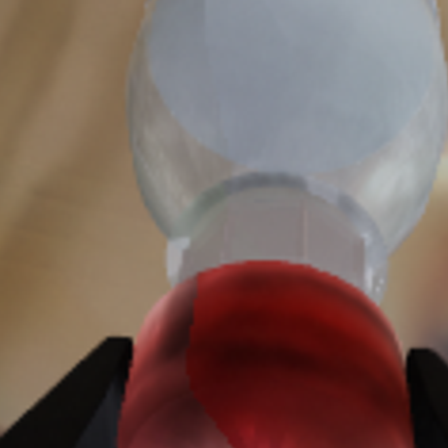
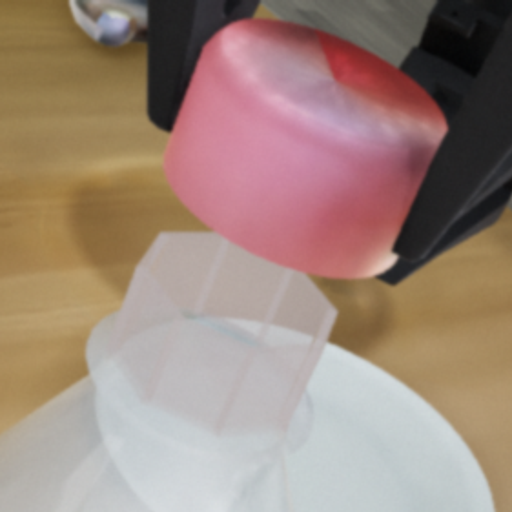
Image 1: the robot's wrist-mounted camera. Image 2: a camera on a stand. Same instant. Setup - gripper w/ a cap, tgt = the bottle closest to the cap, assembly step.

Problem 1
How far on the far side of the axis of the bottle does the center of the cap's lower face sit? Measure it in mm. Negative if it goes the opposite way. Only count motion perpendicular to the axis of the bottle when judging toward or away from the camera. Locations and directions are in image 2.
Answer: 4.6
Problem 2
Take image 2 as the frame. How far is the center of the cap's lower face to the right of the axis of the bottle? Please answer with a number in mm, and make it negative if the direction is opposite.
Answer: 0.8
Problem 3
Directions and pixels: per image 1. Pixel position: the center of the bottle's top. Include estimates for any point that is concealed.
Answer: (271, 337)
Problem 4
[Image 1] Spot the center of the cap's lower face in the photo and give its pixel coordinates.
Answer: (269, 372)
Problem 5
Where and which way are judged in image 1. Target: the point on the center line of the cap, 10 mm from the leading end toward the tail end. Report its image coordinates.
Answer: (267, 436)
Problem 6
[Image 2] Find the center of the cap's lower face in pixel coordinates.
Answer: (283, 199)
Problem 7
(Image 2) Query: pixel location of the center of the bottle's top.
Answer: (238, 289)
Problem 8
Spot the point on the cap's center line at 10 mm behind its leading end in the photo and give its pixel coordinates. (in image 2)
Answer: (313, 131)
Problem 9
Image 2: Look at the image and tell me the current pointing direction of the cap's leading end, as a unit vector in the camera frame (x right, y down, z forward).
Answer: [-0.35, 0.78, 0.52]
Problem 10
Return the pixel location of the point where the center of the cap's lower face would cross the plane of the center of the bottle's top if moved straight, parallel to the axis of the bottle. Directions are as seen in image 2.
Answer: (251, 275)
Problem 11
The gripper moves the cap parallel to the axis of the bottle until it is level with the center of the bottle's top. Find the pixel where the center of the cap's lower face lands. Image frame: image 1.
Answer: (272, 309)
